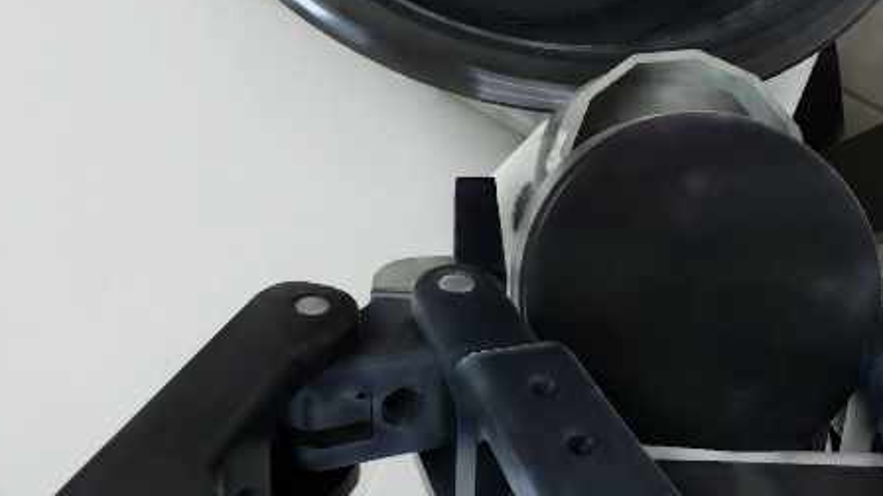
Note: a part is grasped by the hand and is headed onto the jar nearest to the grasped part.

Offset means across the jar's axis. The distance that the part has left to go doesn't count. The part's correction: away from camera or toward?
Away from the camera.
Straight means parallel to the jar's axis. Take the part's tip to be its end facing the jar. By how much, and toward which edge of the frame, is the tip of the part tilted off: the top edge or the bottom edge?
10° toward the top edge
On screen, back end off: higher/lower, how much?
Lower, 10°
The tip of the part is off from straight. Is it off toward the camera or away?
away
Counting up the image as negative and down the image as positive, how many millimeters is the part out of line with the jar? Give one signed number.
+13.3 mm
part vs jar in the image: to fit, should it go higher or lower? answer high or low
high
